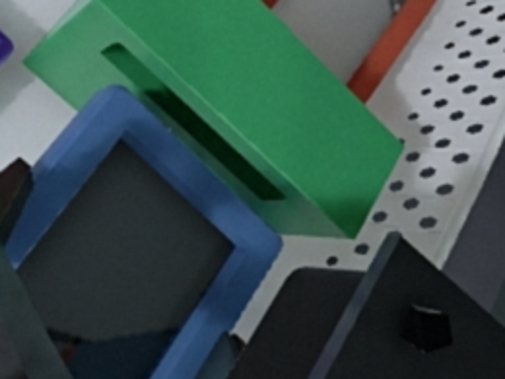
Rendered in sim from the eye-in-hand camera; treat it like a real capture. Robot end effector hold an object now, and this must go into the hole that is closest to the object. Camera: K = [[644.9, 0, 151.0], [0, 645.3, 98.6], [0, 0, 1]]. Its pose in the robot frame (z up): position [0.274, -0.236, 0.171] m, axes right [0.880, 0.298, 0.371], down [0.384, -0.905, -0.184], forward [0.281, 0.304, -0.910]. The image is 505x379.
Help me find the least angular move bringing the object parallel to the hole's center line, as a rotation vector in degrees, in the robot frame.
[0, 0, 1]
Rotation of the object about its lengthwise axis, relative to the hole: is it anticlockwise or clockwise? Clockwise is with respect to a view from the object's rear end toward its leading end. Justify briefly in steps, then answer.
Across its leading end, its midline runs from [111, 81] to [276, 239]
Matched to the hole, that would run from [110, 82] to [277, 239]
So it's rolled about 2° clockwise
Answer: Clockwise
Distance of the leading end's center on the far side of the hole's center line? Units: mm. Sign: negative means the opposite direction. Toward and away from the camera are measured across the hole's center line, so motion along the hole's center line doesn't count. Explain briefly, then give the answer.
Leading end at [197, 164], hole at [195, 126]
Gap along the axis ≈ 11.4 mm
Pushed straight in, it lands at [217, 134]
Its miss has a component of 6.3 px nearer to the camera
Scale that way ≈ 1.28 px/mm
Offset = 6.3 / 1.28 = 4.9 mm
Answer: -4.9
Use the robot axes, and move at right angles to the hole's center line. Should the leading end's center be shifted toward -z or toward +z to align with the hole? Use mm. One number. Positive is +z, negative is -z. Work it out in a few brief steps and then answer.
Move to the right ≈ -6.9 mm, along [0.91, -0.30, 0.29]
Move further from the camera ≈ 4.9 mm, along [0.27, -0.09, -0.96]
z: -6.9 × 0.29 + 4.9 × -0.96 = -6.7 mm
Answer: -6.7
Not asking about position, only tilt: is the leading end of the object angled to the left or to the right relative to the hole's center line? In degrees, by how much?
Right, 1°
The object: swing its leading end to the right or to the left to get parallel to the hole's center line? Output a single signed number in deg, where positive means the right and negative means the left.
-1
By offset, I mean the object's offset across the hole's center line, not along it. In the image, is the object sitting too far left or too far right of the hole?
Right
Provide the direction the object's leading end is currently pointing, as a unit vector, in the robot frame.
[0.33, 0.94, 0.01]
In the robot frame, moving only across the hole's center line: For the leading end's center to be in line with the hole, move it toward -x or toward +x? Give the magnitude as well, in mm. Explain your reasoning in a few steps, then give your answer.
Move to the right ≈ -6.9 mm, along [0.91, -0.30, 0.29]
Move further from the camera ≈ 4.9 mm, along [0.27, -0.09, -0.96]
x: -6.9 × 0.91 + 4.9 × 0.27 = -5.0 mm
Answer: -x, 5.0 mm
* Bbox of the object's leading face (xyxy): [102, 77, 290, 241]
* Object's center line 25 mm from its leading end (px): [147, 233]
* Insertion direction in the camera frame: [0.56, -0.74, 0.38]
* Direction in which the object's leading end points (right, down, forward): [0.58, -0.73, 0.37]
